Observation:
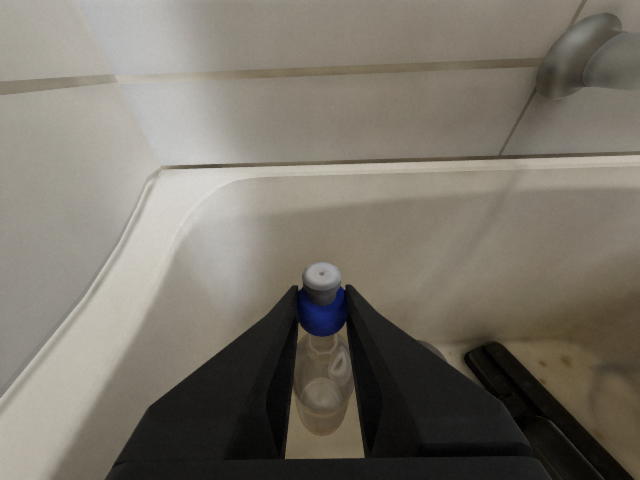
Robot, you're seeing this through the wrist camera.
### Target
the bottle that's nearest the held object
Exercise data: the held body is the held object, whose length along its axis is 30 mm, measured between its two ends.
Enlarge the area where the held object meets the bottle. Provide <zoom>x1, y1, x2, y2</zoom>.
<zoom>250, 230, 430, 410</zoom>
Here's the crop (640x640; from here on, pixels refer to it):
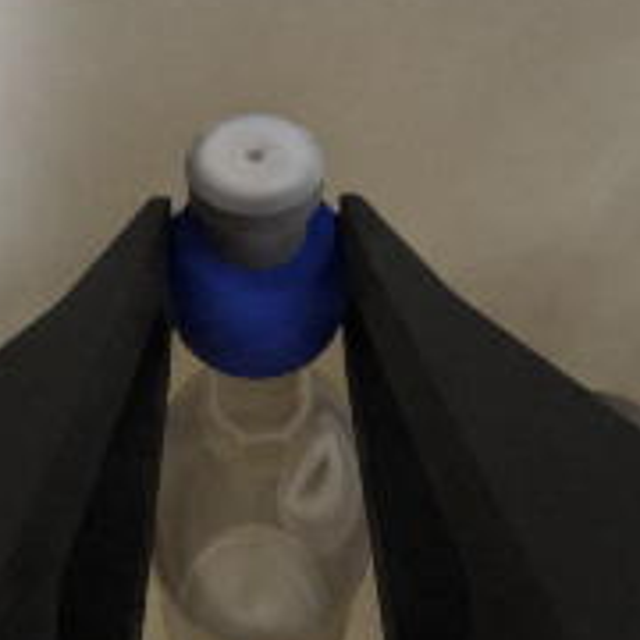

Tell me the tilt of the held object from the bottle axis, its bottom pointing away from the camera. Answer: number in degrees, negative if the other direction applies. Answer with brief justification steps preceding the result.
If it were straight, the held object would be seen about 30° from end-on
It's seen about 36° from end-on
Its top leans 36 - 30 = 6° further from the camera, so its bottom points nearer to the camera
Answer: -6

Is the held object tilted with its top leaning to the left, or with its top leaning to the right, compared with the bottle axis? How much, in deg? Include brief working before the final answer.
Bottom at [256, 297]
30 mm back along its center line: [254, 155]
If it were straight, that would be at [258, 174]
The difference has a component of 3.9 px to the left
At about 7.76 px/mm, that's 3.9 / 7.76 = 0.5 mm
Its top leans asin(0.5 / 30) = 1° that way, so its bottom points to the right
Answer: 1° left

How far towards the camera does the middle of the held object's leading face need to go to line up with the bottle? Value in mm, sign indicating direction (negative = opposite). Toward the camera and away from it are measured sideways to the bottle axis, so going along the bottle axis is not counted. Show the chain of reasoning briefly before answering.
Bottom at [256, 297], bottle at [259, 388]
Gap along the axis ≈ 42.3 mm
Pushed straight on, it lands at [255, 414]
Its miss has a component of 26.5 px nearer to the camera
Scale that way ≈ 5.3 px/mm
Offset = 26.5 / 5.3 = 5.0 mm
Answer: -5.0
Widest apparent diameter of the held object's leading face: 172 px
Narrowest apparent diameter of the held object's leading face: 148 px
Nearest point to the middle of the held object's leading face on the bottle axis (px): [261, 269]
